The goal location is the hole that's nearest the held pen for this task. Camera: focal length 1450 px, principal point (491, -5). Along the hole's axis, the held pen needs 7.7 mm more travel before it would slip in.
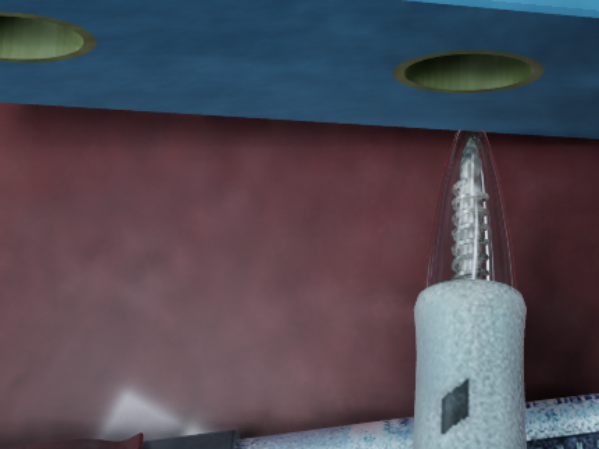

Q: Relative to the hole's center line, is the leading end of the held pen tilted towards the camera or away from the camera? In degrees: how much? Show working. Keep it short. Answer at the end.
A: If it were straight, the held pen would be seen about 76° from end-on
It's seen about 66° from end-on
Its tail end leans 76 - 66 = 10° towards the camera, so its leading end points away from the camera
=> away, 10°
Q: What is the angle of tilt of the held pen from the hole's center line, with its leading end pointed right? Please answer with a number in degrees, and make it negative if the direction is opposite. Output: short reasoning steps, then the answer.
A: Leading end at (470, 130)
20 mm back along its center line: (470, 323)
If it were straight, that would be at (474, 329)
The difference has a component of 4.1 px left
At about 10.32 px/mm, that's 4.1 / 10.32 = 0.4 mm
Its tail end leans asin(0.4 / 20) = 1° that way, so its leading end points right
=> +1
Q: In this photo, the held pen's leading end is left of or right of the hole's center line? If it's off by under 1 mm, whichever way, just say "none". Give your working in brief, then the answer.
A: Leading end at (470, 130), hole at (468, 72)
Gap along the axis ≈ 7.7 mm
Pushed straight in, it lands at (469, 58)
Its miss has a component of 0.9 px right
Scale that way ≈ 9.44 px/mm
Offset = 0.9 / 9.44 = 0.1 mm
=> none
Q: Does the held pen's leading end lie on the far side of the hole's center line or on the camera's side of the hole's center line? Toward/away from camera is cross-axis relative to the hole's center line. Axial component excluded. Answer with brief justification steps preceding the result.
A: Leading end at (470, 130), hole at (468, 72)
Gap along the axis ≈ 7.7 mm
Pushed straight in, it lands at (469, 58)
Its miss has a component of 14.1 px towards the camera
Scale that way ≈ 2.69 px/mm
Offset = 14.1 / 2.69 = 5.2 mm
=> camera's side
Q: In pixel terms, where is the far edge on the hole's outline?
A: (468, 90)
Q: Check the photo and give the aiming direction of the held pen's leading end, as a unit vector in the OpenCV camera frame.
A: [-0.01, -0.88, 0.48]
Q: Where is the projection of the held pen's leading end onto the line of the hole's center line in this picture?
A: (470, 142)
